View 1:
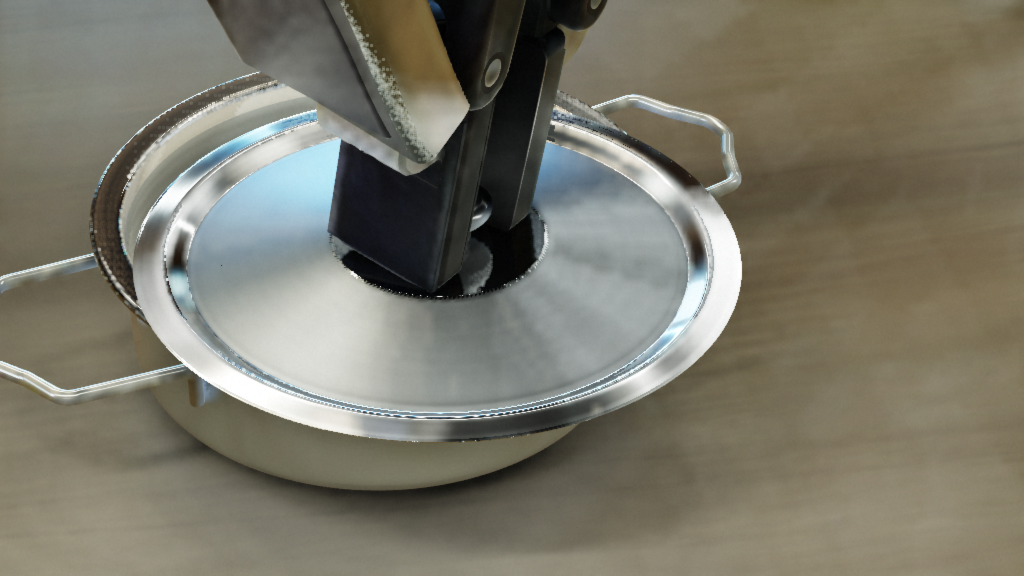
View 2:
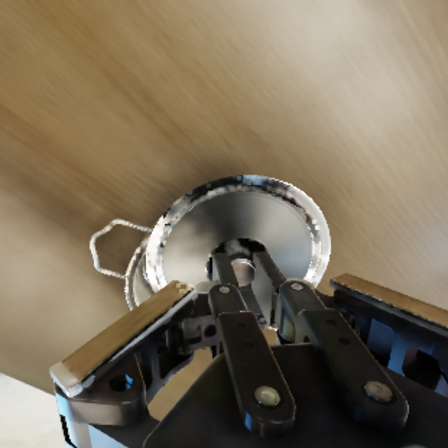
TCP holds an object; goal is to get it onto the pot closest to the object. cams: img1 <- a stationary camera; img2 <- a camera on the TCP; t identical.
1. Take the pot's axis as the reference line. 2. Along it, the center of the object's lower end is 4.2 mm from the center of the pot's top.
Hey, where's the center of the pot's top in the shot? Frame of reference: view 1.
(381, 198)

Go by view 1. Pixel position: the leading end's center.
(438, 257)

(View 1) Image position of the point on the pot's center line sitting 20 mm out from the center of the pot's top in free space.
(379, 99)

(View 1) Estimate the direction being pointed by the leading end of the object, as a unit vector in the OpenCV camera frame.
[-0.03, 0.81, 0.58]

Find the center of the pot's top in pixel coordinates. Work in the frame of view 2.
(210, 289)

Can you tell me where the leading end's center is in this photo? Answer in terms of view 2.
(236, 261)

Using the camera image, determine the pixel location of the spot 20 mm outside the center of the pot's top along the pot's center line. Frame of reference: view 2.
(215, 312)

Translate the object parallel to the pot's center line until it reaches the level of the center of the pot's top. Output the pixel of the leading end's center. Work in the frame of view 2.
(235, 257)

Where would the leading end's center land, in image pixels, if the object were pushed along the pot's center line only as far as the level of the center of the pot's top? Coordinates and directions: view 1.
(438, 278)

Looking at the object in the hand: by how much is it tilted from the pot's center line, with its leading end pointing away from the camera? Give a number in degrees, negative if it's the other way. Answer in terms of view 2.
0

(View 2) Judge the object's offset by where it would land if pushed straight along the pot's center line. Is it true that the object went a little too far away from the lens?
No

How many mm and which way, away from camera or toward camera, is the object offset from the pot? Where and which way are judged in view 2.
17 mm toward the camera.

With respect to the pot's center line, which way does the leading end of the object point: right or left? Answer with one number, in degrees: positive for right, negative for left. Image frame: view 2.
1
